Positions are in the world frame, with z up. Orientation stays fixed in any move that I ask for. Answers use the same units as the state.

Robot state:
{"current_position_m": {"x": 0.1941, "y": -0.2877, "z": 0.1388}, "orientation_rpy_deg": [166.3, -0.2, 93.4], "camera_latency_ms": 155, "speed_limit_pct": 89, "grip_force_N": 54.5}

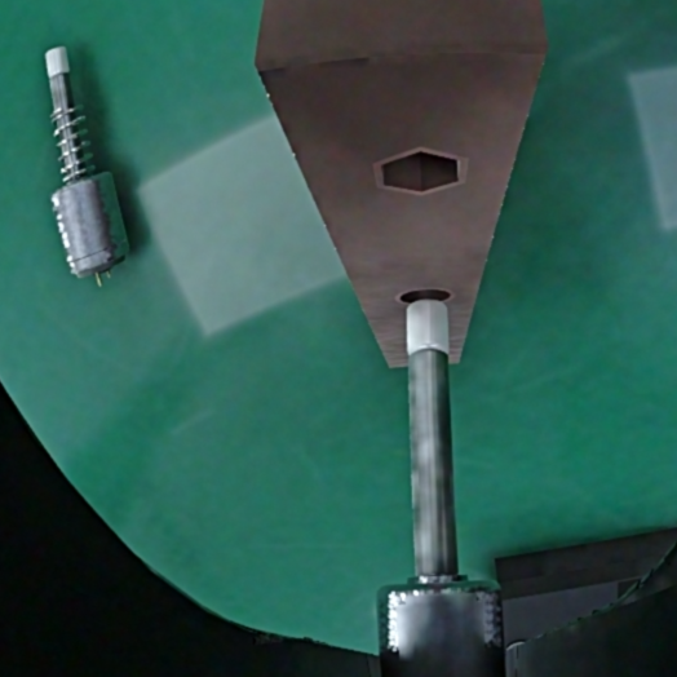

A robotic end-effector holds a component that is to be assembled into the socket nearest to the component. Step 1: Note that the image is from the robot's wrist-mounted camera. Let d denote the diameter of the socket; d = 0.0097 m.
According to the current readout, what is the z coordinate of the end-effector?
0.1388
